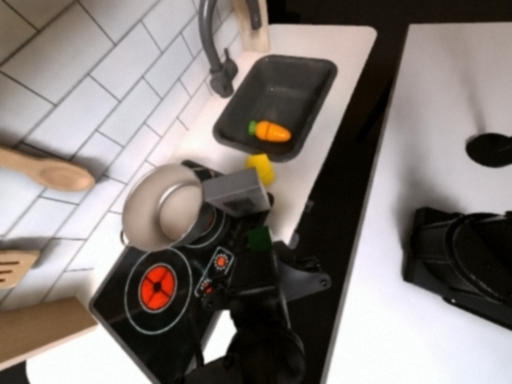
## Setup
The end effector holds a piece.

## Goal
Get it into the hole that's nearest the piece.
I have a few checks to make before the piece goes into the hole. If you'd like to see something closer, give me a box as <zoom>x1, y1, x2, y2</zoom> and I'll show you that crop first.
<zoom>180, 160, 290, 270</zoom>
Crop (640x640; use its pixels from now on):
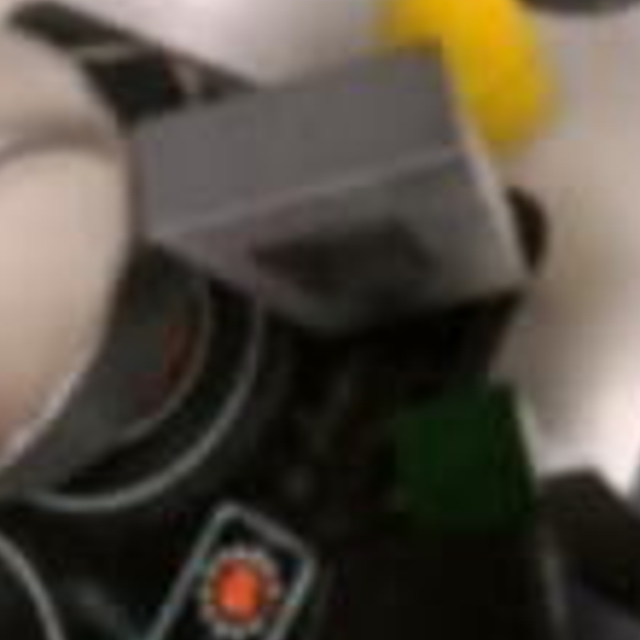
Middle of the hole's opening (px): (353, 261)
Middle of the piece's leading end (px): (466, 414)
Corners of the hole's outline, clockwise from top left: (244, 252), (395, 212), (442, 269), (319, 301)
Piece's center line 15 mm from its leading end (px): (481, 483)
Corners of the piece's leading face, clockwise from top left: (388, 411), (510, 379), (533, 416), (429, 442)
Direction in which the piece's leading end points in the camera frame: [-0.20, -0.87, 0.45]
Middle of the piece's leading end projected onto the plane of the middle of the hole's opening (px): (438, 278)
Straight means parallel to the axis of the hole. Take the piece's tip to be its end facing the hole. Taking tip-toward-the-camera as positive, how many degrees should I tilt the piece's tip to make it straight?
5 degrees
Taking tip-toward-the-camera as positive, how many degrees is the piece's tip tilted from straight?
-5 degrees
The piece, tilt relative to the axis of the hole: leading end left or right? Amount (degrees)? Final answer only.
0 deg
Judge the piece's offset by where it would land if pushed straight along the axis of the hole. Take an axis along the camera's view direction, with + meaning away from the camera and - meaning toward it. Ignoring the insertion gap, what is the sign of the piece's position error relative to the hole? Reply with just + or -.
+
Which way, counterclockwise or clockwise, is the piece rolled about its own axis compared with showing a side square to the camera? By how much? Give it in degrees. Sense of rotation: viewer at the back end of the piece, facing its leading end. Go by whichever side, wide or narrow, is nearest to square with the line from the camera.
Counterclockwise, 8 deg
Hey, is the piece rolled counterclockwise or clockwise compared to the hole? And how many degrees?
Clockwise, 1 deg
